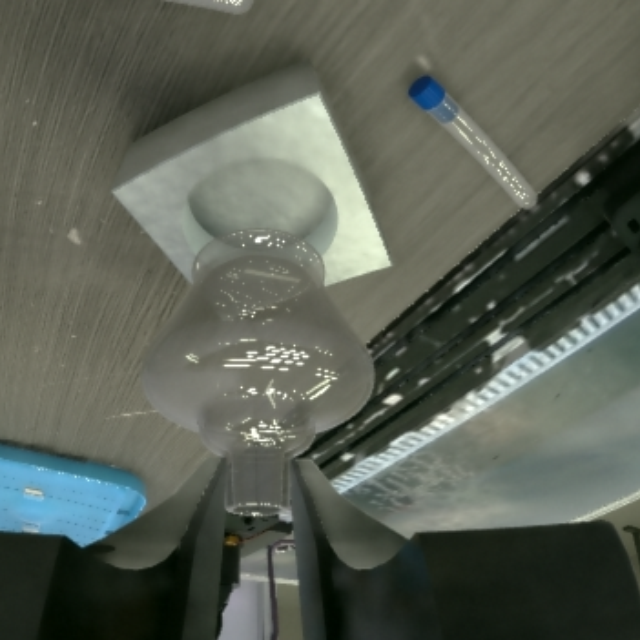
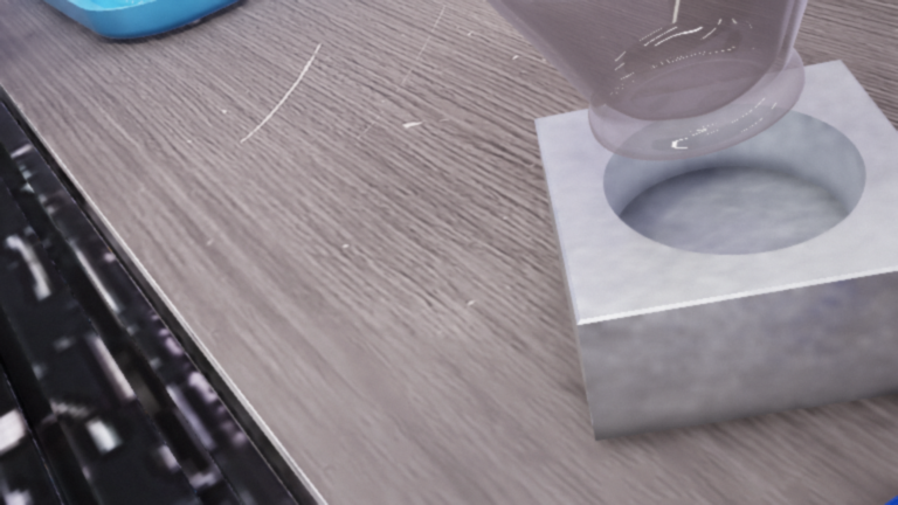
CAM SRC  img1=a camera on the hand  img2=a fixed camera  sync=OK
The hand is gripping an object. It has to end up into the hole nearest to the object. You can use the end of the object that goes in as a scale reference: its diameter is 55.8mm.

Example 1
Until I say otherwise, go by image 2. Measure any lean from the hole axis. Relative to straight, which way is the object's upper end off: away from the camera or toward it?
Its upper end is off away from the camera.

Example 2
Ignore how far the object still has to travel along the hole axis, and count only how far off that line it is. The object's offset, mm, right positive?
-7.9 mm

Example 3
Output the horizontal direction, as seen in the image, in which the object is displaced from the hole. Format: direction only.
left

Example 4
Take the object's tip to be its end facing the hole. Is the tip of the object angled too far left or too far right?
Too far right

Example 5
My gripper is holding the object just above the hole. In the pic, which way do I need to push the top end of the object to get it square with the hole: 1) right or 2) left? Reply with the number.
1

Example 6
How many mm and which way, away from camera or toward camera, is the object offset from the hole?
2.3 mm away from the camera.

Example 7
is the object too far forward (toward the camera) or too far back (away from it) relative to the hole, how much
too far back, 2.3 mm

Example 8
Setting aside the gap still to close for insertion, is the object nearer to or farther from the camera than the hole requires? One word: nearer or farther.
farther
